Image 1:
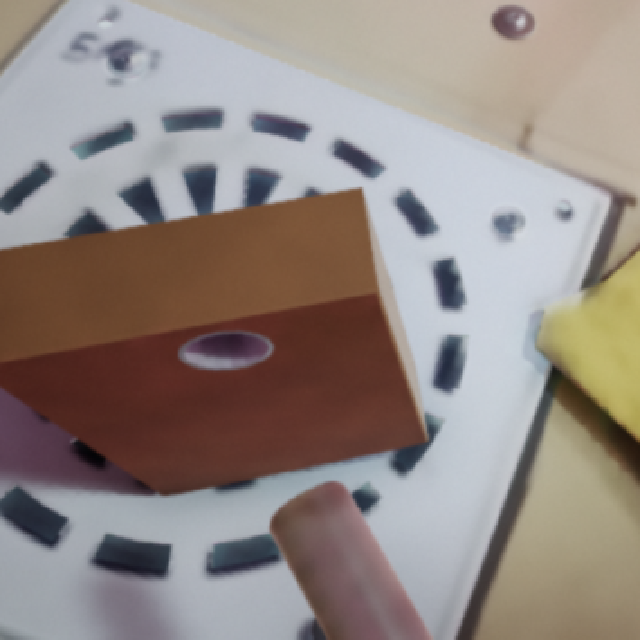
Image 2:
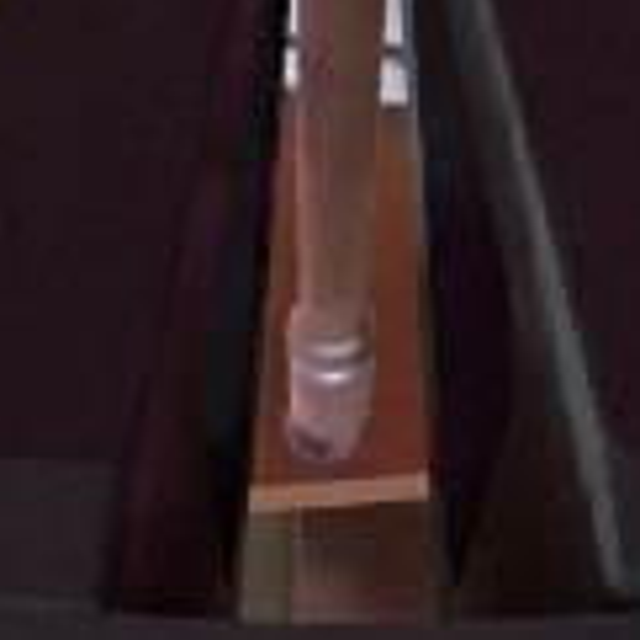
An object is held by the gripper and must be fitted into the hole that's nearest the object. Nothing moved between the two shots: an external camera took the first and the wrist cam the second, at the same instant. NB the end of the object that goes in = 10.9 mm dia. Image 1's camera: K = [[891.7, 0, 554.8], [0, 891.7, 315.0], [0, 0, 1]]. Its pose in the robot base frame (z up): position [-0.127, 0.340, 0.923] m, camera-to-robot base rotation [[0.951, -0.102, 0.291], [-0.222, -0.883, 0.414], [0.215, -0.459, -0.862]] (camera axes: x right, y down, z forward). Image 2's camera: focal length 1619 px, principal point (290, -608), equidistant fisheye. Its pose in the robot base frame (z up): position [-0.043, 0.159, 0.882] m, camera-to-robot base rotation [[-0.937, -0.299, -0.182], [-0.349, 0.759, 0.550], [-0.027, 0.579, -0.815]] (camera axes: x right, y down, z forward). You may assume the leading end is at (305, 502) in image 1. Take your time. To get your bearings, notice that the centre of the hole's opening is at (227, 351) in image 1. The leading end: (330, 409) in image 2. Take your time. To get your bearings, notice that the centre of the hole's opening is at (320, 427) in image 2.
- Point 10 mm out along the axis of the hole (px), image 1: (231, 413)
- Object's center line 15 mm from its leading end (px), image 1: (359, 601)
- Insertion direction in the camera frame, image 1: [-0.22, -0.88, 0.41]
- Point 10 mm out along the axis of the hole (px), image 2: (344, 409)
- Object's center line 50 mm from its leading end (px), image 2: (334, 276)
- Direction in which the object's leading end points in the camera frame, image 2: [0.01, 0.82, 0.58]
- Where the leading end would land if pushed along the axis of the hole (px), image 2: (267, 456)
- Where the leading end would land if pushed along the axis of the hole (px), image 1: (285, 325)

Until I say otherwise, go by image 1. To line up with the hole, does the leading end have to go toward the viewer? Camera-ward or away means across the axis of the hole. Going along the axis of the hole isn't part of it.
No

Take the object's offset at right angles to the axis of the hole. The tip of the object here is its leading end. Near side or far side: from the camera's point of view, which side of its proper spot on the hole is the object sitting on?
Near side

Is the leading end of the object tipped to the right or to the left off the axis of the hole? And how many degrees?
Left, 21 degrees
